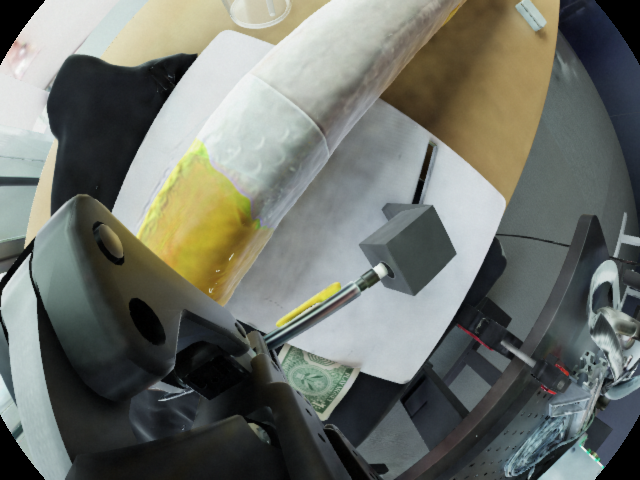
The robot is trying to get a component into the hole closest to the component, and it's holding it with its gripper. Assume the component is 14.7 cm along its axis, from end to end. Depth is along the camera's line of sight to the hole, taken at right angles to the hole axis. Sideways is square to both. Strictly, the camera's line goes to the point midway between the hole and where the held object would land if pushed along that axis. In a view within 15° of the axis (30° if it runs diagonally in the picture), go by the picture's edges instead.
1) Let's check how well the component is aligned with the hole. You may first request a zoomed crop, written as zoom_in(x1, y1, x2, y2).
zoom_in(320, 230, 420, 330)
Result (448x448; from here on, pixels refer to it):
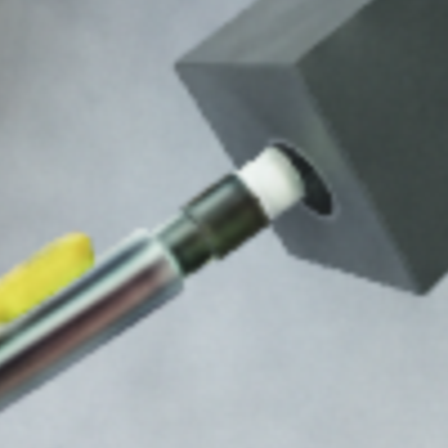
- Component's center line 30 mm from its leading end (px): (55, 331)
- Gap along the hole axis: 2 mm
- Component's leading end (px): (289, 170)
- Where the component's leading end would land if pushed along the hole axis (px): (301, 160)
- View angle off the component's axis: 76 degrees
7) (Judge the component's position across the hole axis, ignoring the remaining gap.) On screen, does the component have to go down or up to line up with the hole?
Down
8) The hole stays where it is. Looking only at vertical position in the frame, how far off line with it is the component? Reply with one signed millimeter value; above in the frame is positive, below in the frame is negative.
+2 mm
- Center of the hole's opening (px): (301, 179)
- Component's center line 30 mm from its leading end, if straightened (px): (68, 346)
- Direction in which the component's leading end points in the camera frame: [0.84, -0.54, 0.10]
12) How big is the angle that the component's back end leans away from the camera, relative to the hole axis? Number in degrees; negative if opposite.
6
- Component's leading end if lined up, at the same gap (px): (290, 189)
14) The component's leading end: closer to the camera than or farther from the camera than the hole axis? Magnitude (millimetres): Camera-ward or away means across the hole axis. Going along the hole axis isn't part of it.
Closer, 4 mm
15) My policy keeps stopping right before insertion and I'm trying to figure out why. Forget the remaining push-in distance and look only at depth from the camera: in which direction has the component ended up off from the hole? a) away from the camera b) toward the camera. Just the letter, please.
b
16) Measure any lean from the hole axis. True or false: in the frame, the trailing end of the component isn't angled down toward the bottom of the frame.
True
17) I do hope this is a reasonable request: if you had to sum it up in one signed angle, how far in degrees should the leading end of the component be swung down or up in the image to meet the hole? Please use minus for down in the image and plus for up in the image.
+4°
